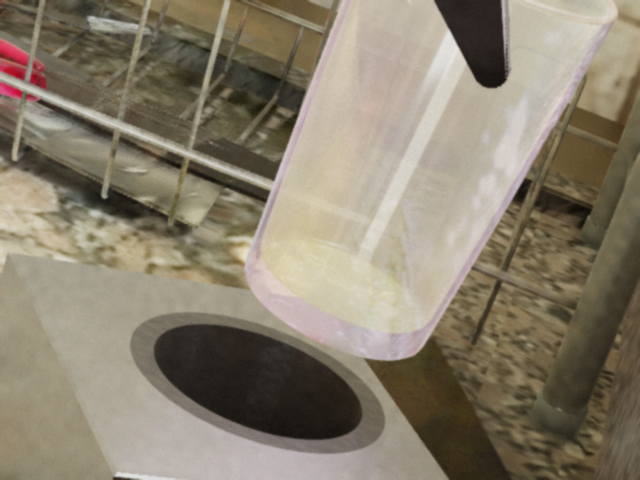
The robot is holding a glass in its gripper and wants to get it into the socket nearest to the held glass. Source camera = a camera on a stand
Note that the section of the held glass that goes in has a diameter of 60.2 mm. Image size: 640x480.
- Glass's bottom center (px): [331, 308]
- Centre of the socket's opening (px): [258, 379]
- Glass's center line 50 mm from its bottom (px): [405, 155]
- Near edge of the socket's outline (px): [240, 424]
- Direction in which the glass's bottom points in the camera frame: [-0.40, 0.85, 0.36]
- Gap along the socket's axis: 25.1 mm
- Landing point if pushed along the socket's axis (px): [302, 384]
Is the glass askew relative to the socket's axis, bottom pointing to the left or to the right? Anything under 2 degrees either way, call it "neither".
Left
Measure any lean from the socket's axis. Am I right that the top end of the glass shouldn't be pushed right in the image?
Yes
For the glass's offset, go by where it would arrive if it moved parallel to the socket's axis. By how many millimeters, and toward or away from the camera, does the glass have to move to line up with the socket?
7.4 mm toward the camera.
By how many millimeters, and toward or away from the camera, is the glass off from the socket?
7.4 mm away from the camera.
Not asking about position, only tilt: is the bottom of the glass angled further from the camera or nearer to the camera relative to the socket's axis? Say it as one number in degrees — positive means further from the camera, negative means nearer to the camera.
0
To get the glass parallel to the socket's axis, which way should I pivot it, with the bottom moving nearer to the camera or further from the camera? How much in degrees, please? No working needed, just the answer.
0 degrees
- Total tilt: 4 degrees
